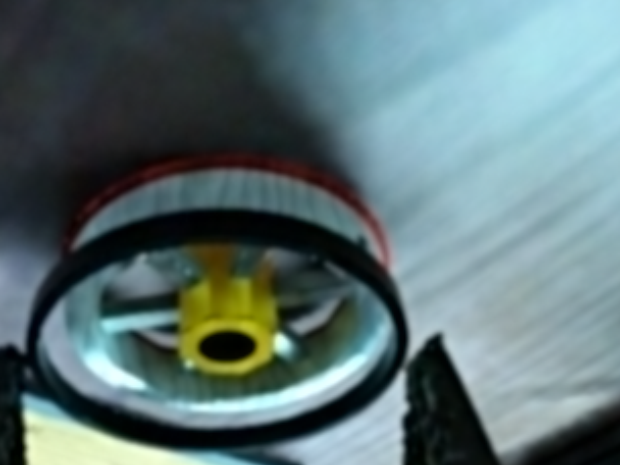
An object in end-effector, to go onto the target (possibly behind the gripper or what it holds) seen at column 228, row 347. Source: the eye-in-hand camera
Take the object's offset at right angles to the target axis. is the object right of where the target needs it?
no
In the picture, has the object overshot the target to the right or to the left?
It has overshot to the left.
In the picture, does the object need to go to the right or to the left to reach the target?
It needs to go to the right.
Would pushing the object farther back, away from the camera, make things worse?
No
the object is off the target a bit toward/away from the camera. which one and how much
toward, 4.3 mm
